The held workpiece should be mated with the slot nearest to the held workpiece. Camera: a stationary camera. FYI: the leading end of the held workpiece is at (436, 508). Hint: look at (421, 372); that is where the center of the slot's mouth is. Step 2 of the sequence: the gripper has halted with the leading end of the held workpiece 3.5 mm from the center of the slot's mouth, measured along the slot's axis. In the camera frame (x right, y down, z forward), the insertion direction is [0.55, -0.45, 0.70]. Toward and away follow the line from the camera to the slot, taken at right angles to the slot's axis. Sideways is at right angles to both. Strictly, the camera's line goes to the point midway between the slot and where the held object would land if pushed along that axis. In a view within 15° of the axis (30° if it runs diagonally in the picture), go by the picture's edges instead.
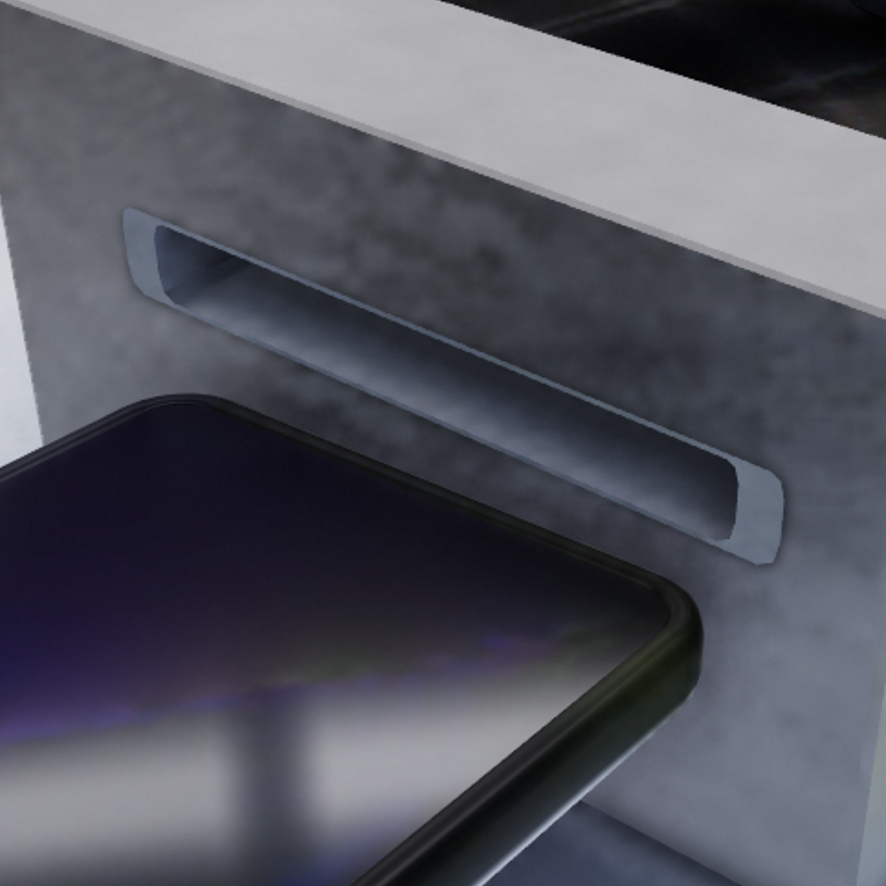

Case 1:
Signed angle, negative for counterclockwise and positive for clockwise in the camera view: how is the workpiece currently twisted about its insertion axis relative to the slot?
-4°
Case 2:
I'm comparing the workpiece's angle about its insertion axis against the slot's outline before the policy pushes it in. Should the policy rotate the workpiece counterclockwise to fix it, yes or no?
No.
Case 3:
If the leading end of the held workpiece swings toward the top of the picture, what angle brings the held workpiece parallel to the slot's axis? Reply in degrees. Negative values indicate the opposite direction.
2
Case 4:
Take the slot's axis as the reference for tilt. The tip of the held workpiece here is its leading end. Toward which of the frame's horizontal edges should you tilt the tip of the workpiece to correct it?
Toward the top edge
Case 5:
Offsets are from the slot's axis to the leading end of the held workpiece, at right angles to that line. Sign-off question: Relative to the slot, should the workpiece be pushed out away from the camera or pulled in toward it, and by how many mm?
In toward the camera, 6 mm
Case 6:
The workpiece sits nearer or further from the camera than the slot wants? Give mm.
Further, 6 mm.
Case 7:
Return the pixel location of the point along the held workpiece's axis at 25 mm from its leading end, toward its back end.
(265, 617)
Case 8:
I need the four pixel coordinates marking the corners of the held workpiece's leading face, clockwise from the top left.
(205, 382), (705, 584), (703, 655), (213, 446)
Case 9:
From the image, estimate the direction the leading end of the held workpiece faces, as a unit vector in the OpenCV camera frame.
[0.57, -0.41, 0.72]
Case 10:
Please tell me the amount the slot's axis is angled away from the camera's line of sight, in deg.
51
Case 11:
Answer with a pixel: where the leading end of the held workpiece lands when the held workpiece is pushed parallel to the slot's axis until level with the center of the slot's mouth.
(457, 494)
